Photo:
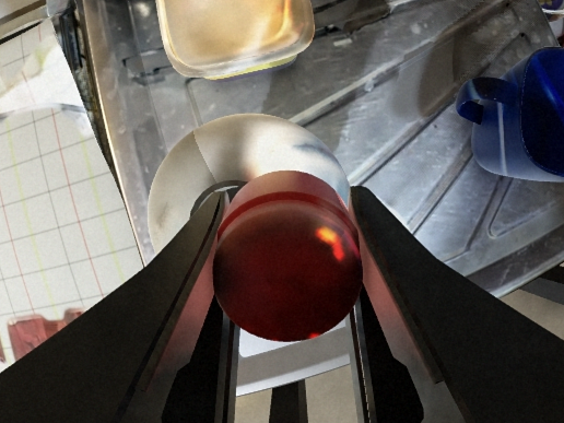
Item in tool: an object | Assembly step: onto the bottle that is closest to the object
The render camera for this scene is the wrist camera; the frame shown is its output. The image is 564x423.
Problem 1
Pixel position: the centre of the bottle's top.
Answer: [234, 225]
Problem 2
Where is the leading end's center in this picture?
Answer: [287, 228]
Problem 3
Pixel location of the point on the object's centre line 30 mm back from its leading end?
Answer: [287, 285]
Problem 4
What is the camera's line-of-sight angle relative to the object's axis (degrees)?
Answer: 18°
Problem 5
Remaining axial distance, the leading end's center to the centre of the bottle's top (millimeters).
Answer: Unclear from nearly end-on: roughly 0 to 9 mm. A look from the side would settle it.
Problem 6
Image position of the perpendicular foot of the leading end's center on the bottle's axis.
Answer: [230, 227]
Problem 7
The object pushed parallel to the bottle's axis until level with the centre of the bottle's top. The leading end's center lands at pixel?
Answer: [287, 226]
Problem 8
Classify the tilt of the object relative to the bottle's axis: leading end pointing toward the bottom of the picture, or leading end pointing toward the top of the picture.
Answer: Up
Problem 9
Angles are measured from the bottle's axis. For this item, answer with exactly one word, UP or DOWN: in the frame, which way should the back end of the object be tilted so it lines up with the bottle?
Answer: UP
